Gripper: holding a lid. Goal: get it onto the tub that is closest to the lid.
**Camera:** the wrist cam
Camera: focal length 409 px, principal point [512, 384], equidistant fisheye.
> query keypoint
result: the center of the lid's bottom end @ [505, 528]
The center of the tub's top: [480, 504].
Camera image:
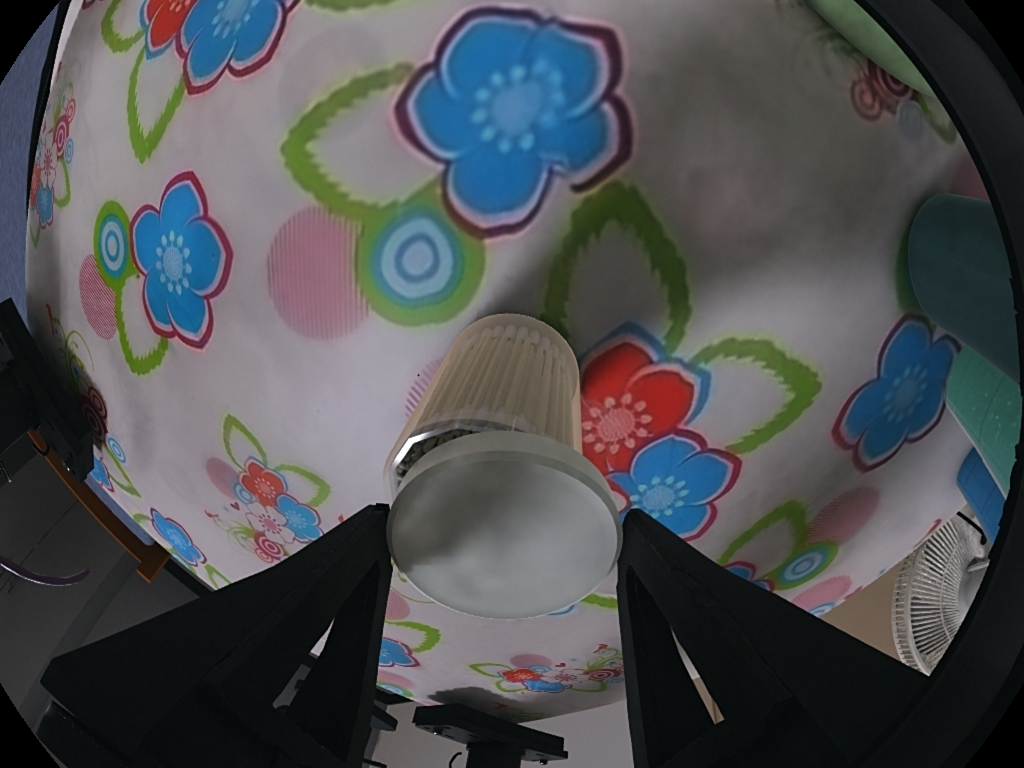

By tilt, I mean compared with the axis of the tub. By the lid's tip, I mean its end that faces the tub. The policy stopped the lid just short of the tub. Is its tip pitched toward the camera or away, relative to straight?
Its tip is pitched away from the camera.

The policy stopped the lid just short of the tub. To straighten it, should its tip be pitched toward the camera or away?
Its tip should be pitched toward the camera.

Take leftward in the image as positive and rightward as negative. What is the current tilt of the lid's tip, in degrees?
6°
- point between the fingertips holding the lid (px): [504, 530]
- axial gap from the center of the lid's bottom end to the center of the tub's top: 6.9 mm
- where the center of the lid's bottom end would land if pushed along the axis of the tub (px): [508, 508]
